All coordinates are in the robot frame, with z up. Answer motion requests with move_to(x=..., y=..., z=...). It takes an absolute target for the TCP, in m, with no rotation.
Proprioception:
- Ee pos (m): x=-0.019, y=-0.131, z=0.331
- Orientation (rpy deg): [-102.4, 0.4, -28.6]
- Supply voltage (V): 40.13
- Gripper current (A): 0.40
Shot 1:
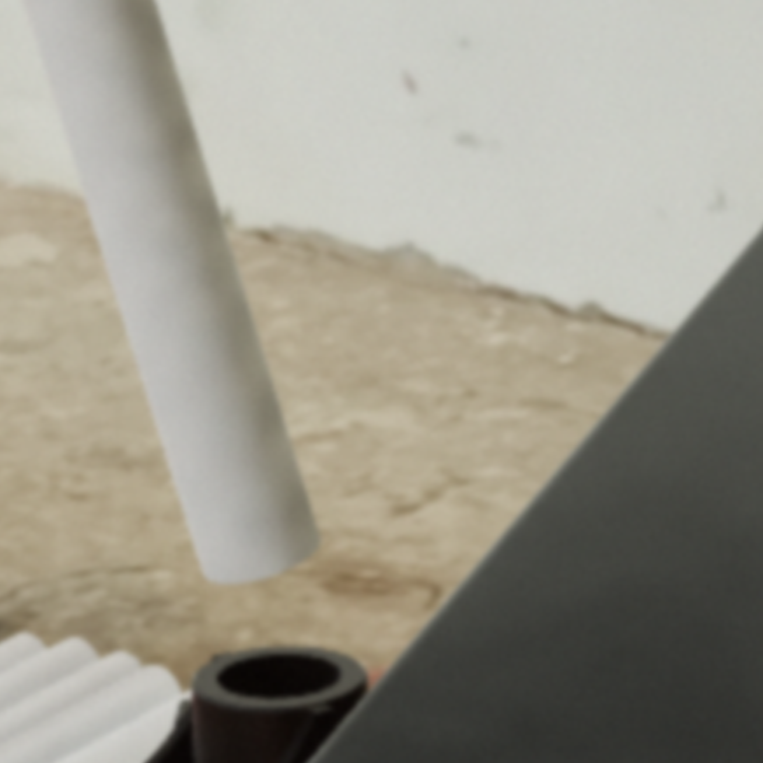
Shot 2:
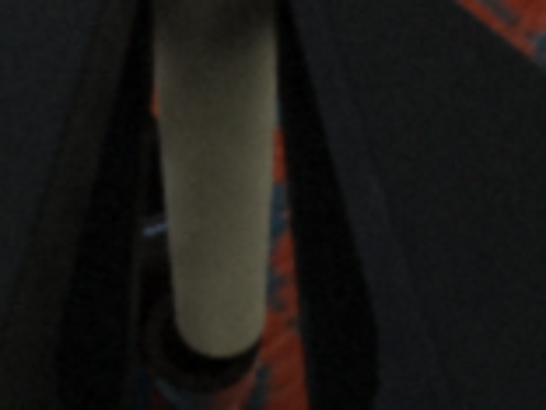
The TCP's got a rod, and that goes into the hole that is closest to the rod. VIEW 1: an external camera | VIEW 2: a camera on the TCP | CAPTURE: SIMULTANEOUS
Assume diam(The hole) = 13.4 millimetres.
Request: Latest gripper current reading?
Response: 0.40 A
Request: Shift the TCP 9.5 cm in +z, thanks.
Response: move_to(x=-0.019, y=-0.131, z=0.426)
